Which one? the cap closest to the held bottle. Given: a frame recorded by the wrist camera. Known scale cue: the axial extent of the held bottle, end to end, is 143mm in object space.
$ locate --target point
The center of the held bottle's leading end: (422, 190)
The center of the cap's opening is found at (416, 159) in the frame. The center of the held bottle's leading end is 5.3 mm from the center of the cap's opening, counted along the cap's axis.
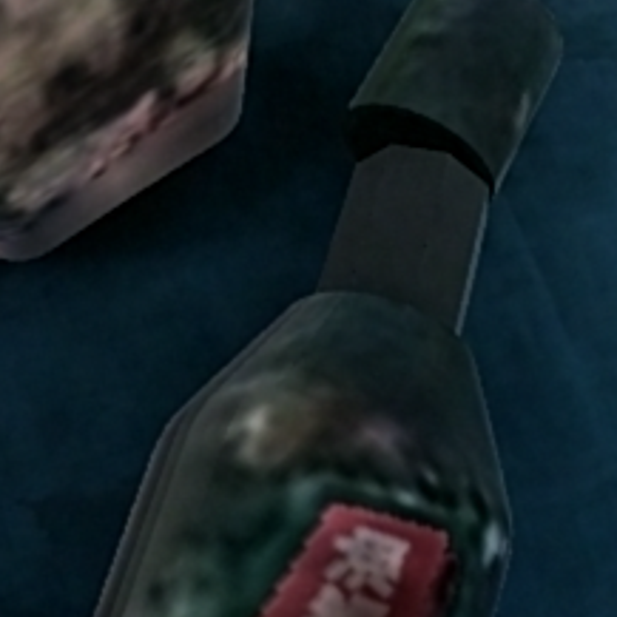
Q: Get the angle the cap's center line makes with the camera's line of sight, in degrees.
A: 61.0°
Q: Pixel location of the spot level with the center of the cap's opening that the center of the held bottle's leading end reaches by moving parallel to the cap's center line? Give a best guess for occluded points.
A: (436, 165)
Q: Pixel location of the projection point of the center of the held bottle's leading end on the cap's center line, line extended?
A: (403, 184)
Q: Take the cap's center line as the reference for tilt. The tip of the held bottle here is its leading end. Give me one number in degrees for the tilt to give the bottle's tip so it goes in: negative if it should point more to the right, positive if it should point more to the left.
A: -9.8°
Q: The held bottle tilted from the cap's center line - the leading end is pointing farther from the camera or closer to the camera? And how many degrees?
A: farther, 10.0°
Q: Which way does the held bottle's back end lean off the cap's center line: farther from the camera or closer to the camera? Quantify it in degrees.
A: closer, 10.0°
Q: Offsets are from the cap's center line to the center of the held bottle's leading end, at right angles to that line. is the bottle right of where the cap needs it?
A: yes
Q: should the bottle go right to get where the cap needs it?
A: no
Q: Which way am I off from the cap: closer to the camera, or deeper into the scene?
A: Closer to the camera.
